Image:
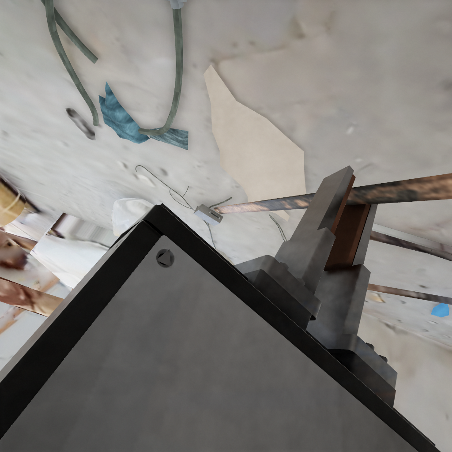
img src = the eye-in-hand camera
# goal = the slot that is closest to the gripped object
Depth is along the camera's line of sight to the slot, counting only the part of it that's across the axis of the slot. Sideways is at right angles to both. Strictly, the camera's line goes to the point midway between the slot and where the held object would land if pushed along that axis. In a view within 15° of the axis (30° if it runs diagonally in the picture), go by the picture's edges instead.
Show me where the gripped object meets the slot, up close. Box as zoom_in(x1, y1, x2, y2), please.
zoom_in(160, 180, 260, 280)
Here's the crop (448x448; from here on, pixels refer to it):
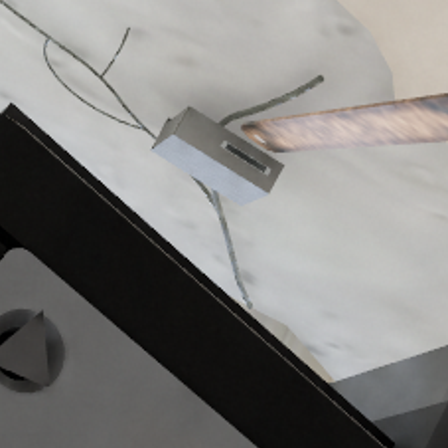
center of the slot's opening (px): [246, 158]
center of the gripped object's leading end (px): [253, 138]
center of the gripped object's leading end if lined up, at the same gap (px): [249, 156]
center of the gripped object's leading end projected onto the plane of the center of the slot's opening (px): [250, 140]
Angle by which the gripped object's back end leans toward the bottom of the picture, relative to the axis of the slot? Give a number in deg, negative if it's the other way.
7
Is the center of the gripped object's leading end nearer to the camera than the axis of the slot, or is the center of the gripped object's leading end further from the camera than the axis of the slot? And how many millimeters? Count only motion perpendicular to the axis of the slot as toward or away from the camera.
3.5 mm further
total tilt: 7°
